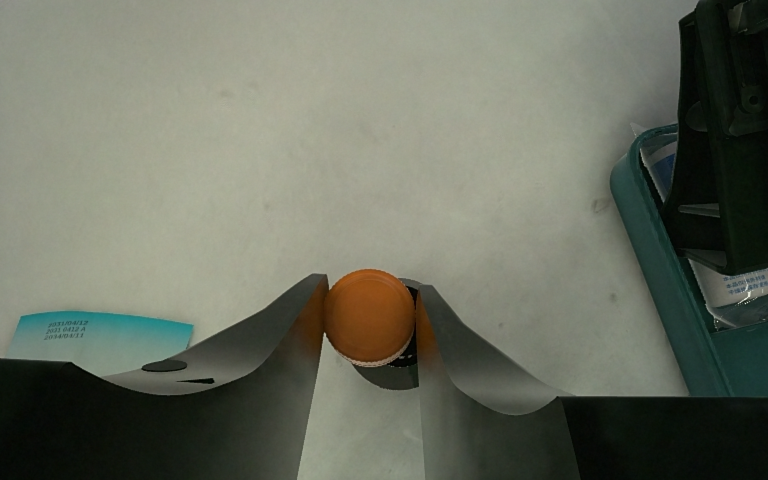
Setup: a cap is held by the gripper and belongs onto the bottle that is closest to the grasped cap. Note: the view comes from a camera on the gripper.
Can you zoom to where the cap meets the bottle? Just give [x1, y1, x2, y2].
[290, 240, 490, 440]
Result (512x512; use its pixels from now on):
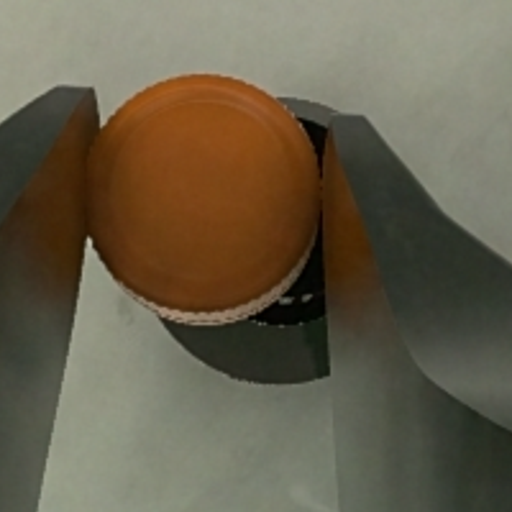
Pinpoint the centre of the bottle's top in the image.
(285, 204)
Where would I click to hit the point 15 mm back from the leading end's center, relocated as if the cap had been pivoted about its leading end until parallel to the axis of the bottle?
(202, 190)
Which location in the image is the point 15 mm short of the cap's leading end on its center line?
(201, 190)
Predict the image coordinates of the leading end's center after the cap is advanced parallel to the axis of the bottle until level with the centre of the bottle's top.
(206, 211)
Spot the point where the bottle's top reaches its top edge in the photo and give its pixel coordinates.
(284, 115)
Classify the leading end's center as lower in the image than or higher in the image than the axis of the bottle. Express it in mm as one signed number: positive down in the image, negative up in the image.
1
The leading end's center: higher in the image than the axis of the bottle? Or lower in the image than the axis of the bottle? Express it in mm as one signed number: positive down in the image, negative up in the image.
1
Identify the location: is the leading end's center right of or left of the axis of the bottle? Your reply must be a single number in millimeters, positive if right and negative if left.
-10
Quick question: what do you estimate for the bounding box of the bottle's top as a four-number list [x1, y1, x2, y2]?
[194, 116, 375, 297]
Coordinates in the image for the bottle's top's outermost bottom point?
(286, 298)
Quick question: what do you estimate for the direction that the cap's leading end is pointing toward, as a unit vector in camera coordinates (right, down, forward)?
[0.01, 0.30, 0.95]
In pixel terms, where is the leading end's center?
(205, 208)
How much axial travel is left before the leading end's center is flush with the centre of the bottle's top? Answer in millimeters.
Unclear from nearly end-on: roughly 0 to 7 mm. A side view would help.
